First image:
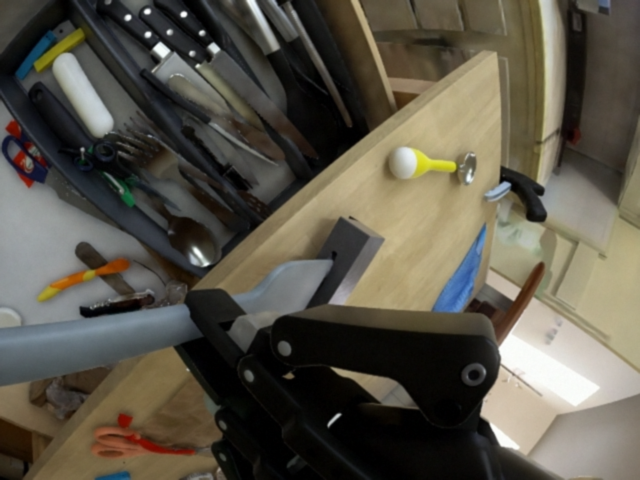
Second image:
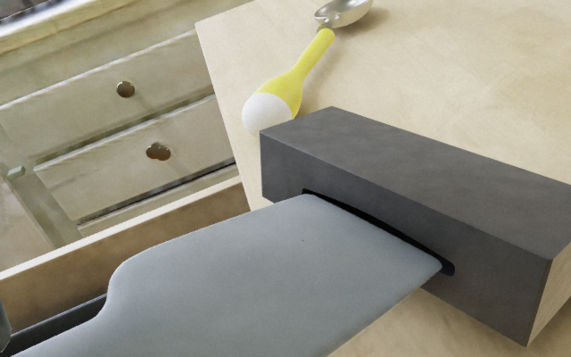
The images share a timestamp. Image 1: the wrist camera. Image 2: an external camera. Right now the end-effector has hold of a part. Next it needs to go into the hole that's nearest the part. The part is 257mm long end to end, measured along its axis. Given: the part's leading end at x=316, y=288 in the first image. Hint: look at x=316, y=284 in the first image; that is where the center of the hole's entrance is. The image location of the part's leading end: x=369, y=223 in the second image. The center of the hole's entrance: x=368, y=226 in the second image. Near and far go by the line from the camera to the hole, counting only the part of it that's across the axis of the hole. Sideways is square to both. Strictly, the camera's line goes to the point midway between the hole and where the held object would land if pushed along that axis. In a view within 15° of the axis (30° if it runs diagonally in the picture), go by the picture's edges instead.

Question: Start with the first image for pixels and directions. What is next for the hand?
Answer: Tilt the part's rear end 2° toward the top of the picture and 2° further from the camera, pivoting on its leading end. Shift the part 3 mm toward the top of the picture. Then slide it straight in.
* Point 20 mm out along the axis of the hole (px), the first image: x=302, y=287
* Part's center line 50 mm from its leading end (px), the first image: x=278, y=299
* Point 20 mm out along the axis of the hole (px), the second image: x=324, y=252
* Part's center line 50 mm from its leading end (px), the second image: x=239, y=291
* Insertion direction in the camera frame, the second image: [0.74, -0.32, 0.58]
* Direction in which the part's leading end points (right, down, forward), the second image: [0.75, -0.28, 0.61]
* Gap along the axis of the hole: 2 mm
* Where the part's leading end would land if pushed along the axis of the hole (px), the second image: x=373, y=221
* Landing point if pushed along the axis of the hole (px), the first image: x=317, y=288

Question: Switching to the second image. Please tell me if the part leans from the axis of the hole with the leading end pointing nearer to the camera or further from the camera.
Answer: Further

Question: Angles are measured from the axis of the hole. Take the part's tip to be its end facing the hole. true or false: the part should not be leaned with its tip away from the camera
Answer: true
